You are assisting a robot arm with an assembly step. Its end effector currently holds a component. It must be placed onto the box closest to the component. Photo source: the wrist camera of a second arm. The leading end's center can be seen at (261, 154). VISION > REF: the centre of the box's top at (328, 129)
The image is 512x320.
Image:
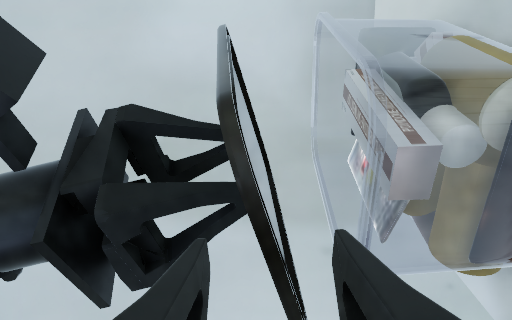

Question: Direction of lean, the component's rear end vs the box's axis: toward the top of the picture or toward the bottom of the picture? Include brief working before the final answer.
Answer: Leading end at (261, 154)
10 mm back along its center line: (245, 159)
If it were straight, that would be at (244, 155)
The difference has a component of 4.2 px toward the bottom of the picture
At about 1.67 px/mm, that's 4.2 / 1.67 = 2.5 mm
Its rear end leans asin(2.5 / 10) = 14° that way, so its leading end points toward the top of the picture
Answer: down
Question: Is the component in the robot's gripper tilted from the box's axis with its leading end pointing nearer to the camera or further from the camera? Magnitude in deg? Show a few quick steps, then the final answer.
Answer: If it were straight, the component would be seen about 91° from end-on
It's seen about 92° from end-on
Its rear end leans 92 - 91 = 1° further from the camera, so its leading end points nearer to the camera
Answer: 1° nearer
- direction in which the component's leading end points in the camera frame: [0.96, -0.28, -0.06]
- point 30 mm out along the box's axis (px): (282, 131)
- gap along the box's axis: 44.2 mm
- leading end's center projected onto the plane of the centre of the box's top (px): (335, 152)
